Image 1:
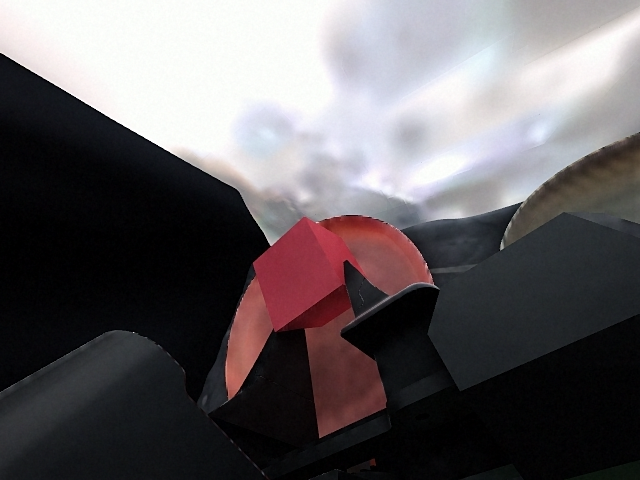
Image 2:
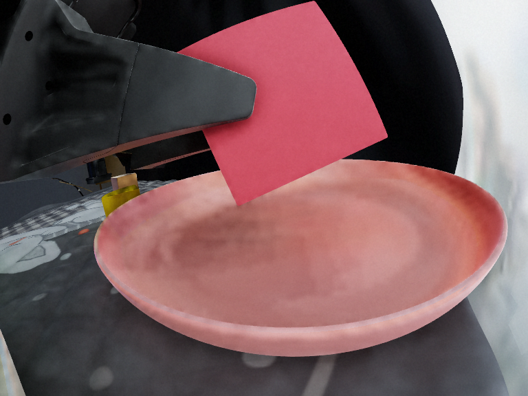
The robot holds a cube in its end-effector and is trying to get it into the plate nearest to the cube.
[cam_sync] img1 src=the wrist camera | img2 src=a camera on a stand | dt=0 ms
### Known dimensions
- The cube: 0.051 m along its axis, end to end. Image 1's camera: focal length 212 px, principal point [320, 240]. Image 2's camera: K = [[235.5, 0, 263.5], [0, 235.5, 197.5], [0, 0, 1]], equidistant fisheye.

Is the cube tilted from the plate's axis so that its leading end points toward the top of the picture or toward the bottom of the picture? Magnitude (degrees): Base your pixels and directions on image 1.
up, 16°
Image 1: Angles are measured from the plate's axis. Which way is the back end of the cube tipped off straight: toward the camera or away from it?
The back end is tipped toward the camera.
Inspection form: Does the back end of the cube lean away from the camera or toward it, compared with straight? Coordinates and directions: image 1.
The back end leans 14° toward the camera.
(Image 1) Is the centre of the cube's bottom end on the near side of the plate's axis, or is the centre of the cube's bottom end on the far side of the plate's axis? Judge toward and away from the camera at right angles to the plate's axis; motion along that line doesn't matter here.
near side
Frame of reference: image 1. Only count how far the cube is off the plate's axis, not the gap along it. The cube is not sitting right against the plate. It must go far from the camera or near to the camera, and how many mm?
Far from the camera, by 18.8 mm.
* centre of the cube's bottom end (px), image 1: [332, 280]
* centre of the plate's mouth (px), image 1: [308, 304]
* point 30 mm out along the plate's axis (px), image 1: [285, 290]
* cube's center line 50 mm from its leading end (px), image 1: [291, 272]
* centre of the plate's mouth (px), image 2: [298, 182]
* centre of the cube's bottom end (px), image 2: [303, 168]
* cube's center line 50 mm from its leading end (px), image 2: [248, 56]
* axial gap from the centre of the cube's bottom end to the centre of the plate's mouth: 12.7 mm
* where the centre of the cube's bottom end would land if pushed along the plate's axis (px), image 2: [305, 200]
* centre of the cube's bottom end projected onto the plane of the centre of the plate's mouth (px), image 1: [340, 287]
